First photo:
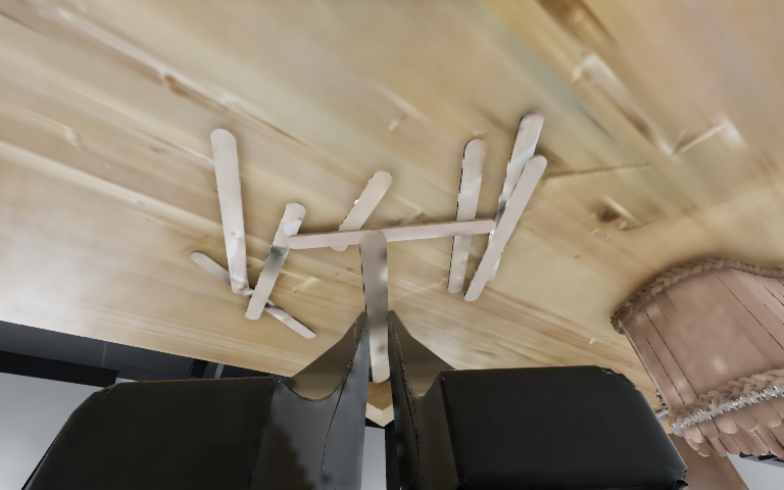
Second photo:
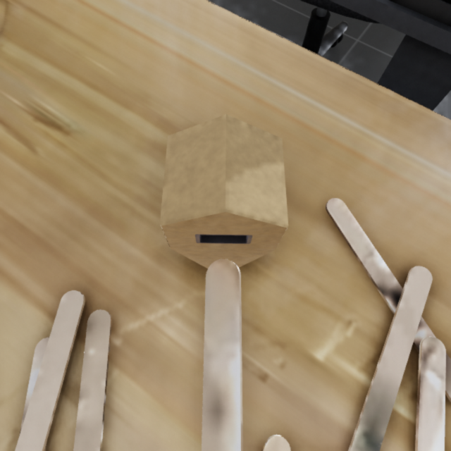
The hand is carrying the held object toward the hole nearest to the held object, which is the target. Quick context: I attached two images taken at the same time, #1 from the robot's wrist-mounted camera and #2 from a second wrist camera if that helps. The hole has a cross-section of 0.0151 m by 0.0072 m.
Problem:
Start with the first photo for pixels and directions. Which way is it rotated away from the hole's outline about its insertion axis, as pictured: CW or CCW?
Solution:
CCW
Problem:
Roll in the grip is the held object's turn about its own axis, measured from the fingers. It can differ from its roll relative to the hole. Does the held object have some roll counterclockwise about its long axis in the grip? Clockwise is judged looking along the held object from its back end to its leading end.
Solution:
yes
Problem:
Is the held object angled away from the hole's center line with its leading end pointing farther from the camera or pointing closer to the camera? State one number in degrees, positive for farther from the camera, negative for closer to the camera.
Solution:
-2.9
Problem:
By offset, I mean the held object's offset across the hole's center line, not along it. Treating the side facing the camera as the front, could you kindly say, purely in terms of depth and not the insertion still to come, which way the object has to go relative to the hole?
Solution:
Toward the back
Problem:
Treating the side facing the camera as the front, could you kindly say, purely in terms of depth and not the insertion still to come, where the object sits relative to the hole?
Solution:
In front of it
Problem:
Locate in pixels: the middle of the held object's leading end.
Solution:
(381, 380)
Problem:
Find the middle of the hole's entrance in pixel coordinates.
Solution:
(381, 374)
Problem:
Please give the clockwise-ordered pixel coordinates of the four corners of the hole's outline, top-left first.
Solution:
(368, 369), (393, 368), (393, 380), (368, 381)
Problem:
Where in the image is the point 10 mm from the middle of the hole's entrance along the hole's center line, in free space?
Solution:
(380, 367)
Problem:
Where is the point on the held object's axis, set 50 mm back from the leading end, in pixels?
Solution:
(378, 334)
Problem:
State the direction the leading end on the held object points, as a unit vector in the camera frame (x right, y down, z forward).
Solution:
[0.00, 0.73, 0.69]
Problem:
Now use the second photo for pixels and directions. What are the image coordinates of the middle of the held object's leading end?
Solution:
(223, 259)
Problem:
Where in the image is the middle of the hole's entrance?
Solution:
(223, 239)
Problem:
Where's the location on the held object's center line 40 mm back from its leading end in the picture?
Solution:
(222, 422)
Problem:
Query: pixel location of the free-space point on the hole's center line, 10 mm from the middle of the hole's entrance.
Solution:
(223, 270)
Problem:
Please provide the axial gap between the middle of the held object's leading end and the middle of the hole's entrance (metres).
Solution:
0.0085 m
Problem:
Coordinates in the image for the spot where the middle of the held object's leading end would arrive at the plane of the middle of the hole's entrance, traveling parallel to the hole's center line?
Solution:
(223, 231)
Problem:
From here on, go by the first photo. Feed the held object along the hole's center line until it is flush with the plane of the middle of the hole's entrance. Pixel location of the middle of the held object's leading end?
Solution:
(381, 386)
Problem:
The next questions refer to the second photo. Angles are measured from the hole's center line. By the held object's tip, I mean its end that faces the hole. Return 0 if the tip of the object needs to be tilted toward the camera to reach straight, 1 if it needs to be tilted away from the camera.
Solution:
1
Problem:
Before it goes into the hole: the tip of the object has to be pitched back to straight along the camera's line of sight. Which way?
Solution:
Away from the lens
